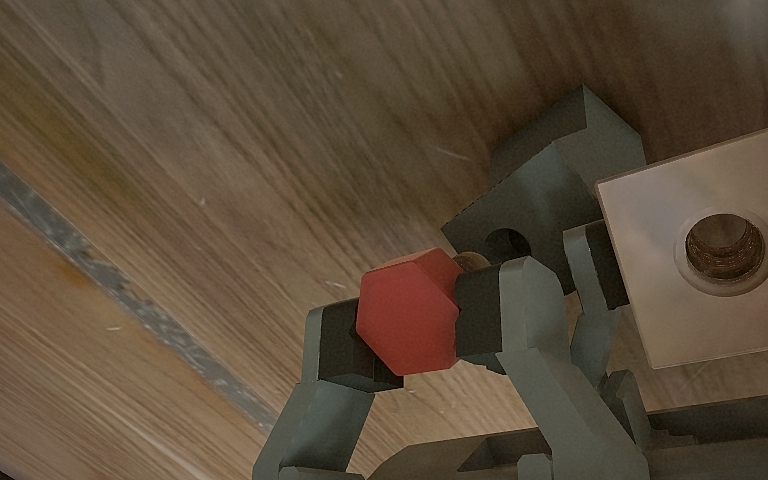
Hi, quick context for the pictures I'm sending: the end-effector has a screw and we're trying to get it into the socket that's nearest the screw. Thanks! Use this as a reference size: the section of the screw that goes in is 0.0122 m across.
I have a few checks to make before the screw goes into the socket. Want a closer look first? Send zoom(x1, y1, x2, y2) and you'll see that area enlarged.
zoom(360, 180, 560, 380)
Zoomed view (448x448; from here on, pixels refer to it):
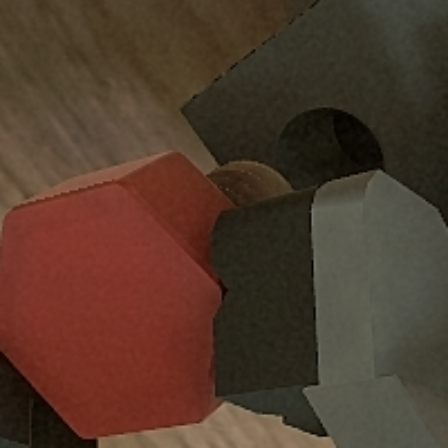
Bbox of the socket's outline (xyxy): [274, 108, 384, 217]
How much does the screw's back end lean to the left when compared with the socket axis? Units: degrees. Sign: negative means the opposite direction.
2
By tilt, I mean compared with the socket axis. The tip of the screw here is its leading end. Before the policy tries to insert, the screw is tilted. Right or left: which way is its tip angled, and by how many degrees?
Right, 2 degrees
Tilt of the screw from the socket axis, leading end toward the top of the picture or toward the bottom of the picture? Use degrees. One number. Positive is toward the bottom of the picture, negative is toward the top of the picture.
0
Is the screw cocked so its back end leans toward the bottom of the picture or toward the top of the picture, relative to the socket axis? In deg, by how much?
0°
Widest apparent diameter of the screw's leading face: 114 px
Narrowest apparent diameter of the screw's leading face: 99 px
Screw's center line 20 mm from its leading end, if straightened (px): (173, 270)
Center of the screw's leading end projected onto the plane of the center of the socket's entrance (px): (301, 177)
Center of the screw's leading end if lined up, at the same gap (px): (281, 198)
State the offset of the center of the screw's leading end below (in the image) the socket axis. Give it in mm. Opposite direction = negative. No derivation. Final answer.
2.2
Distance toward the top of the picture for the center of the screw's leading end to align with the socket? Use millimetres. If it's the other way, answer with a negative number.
2.2
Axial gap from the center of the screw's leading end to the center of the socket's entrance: 14.8 mm
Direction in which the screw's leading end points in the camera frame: [0.52, -0.23, 0.82]
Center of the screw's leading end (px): (253, 213)
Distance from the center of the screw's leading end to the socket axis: 3.8 mm
